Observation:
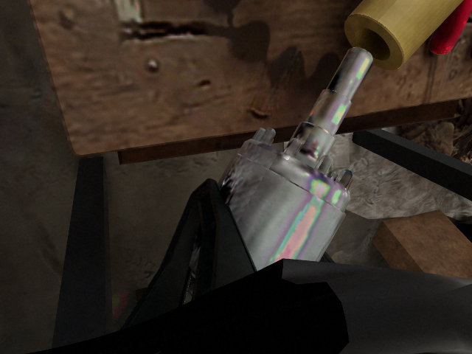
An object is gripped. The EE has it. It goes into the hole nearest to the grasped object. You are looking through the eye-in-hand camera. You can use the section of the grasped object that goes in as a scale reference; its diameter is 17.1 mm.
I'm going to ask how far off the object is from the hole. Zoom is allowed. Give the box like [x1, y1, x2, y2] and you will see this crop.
[212, 0, 472, 260]
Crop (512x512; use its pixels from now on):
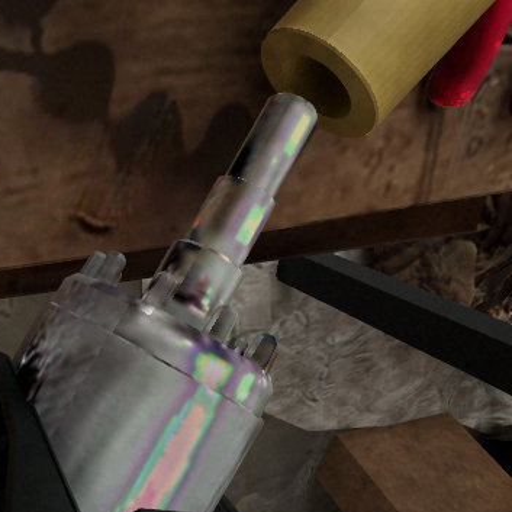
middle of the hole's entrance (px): x=315, y=87
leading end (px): x=294, y=106
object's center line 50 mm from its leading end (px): x=180, y=307
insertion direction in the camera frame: [0.68, -0.73, -0.08]
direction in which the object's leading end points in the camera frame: [0.49, -0.87, -0.04]
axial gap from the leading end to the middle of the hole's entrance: 10.0 mm
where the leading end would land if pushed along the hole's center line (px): x=327, y=70
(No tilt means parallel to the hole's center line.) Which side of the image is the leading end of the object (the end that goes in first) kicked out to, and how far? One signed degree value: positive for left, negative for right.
14°
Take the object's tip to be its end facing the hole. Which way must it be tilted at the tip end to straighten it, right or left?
right
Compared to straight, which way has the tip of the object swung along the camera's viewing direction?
Away from the camera
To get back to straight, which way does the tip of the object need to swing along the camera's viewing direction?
Toward the camera
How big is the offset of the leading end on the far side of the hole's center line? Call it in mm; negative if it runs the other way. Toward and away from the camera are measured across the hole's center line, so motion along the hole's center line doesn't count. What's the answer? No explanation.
-8.7
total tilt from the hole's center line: 14°
